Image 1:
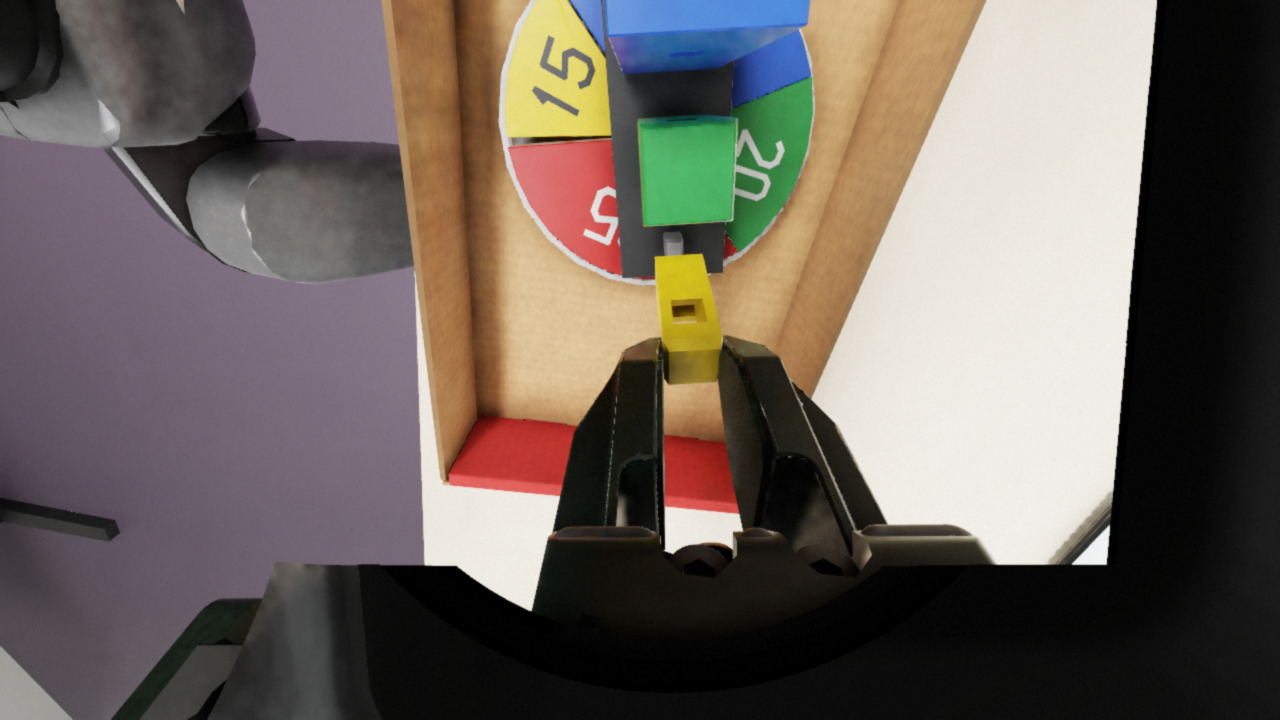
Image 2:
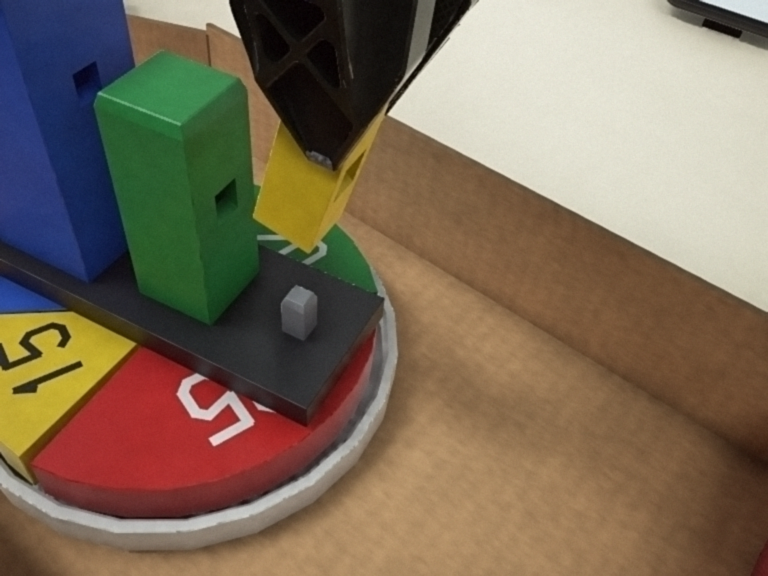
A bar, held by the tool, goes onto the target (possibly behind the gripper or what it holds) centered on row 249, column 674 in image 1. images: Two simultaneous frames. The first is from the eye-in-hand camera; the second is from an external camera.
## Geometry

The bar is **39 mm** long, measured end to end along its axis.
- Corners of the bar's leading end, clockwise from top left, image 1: (654, 256), (702, 253), (700, 291), (655, 294)
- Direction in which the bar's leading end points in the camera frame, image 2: [-0.32, 0.56, 0.77]
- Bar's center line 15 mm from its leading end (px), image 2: (315, 168)
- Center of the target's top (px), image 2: (299, 294)
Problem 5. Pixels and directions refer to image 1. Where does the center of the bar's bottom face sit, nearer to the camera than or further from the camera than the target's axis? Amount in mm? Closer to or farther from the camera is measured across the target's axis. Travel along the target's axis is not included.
Further, 0.1 mm
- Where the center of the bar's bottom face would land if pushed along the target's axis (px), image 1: (672, 250)
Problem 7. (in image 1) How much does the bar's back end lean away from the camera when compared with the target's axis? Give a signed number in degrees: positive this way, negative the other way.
15
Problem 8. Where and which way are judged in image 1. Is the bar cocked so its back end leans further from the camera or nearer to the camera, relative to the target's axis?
Further
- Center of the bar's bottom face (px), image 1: (678, 274)
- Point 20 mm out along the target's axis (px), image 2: (298, 233)
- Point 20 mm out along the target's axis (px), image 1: (679, 268)
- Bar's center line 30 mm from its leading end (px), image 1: (689, 342)
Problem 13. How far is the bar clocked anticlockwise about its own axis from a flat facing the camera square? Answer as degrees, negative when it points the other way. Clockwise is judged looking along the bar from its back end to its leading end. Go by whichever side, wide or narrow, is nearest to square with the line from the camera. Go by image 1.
-8
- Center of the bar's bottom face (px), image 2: (297, 217)
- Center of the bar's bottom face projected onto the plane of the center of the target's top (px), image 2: (298, 297)
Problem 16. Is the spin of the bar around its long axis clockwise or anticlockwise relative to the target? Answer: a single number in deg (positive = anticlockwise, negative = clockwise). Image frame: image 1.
0
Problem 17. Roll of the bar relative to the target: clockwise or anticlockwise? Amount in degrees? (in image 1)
0°
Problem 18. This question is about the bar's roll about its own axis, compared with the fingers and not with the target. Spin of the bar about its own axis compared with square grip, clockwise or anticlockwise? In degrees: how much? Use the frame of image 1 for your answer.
0°
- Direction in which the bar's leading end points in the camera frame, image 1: [-0.03, -0.72, 0.70]
